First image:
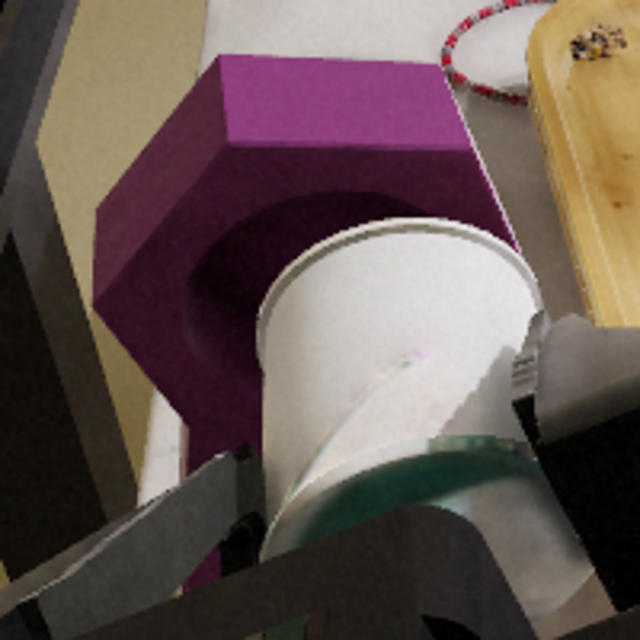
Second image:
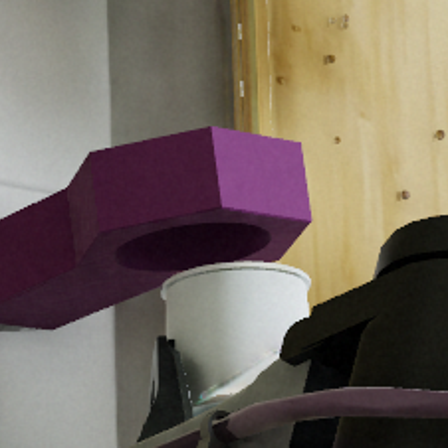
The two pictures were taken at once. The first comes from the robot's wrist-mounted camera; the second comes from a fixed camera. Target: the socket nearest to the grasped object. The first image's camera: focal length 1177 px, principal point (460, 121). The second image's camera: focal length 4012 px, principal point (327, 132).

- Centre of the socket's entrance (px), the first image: (328, 305)
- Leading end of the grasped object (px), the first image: (400, 326)
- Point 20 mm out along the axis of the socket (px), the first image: (343, 386)
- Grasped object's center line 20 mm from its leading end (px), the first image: (414, 417)
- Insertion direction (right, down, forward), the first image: [-0.22, -0.56, 0.80]
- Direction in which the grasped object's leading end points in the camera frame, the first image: [-0.15, -0.58, 0.80]
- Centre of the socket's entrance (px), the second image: (192, 247)
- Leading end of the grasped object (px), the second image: (235, 284)
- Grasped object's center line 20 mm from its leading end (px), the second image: (238, 342)
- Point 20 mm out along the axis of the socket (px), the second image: (199, 305)
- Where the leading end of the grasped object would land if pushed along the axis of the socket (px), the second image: (230, 243)
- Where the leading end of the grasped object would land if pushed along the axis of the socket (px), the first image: (386, 271)

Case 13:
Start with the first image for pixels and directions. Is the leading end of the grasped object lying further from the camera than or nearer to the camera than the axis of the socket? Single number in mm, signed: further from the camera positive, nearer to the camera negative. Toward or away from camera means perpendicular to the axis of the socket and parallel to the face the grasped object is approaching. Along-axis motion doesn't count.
-5

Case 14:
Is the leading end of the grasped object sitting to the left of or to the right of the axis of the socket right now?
Right

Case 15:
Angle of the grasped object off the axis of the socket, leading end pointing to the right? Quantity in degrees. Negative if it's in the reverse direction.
4

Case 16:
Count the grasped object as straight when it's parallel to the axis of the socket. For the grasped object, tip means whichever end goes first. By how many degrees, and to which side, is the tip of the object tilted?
4° to the right
